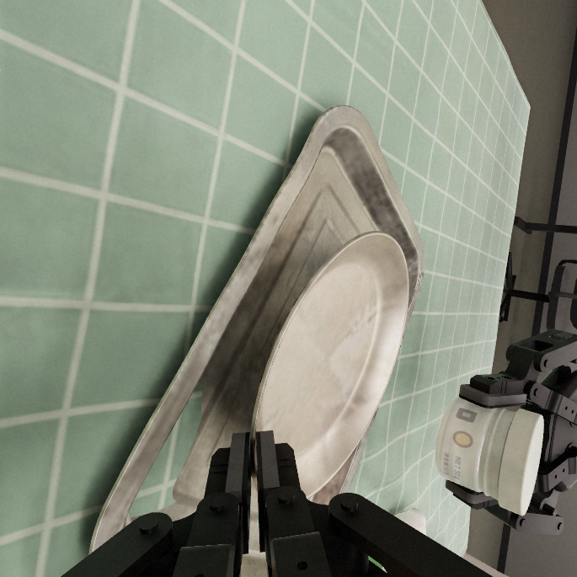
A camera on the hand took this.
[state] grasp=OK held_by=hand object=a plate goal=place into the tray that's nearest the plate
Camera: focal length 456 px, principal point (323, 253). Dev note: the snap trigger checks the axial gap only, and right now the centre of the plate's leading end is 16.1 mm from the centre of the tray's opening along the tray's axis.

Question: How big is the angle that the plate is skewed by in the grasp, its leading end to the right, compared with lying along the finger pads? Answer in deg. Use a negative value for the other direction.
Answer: -47

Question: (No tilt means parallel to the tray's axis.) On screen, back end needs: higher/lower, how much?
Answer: Higher, 7°

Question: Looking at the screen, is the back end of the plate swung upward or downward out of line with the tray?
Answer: downward

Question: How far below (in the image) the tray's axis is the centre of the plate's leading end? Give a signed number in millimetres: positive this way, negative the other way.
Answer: -2.1

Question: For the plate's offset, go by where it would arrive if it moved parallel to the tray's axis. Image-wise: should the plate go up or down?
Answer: Down

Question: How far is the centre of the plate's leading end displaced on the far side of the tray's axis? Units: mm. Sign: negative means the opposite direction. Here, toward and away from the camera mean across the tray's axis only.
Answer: -23.4

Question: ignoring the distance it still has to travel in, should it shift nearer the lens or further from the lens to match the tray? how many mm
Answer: further from the lens, 23.4 mm

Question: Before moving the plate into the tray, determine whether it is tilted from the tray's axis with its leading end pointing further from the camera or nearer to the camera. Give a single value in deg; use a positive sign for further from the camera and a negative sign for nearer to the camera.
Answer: -5
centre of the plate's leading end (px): (327, 357)
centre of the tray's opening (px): (323, 360)
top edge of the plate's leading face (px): (366, 260)
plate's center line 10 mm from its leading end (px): (343, 365)
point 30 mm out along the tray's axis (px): (369, 374)
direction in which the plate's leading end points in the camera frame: [-0.82, -0.26, 0.51]
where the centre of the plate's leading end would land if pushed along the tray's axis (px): (302, 350)
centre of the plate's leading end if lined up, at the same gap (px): (347, 368)
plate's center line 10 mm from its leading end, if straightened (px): (343, 362)
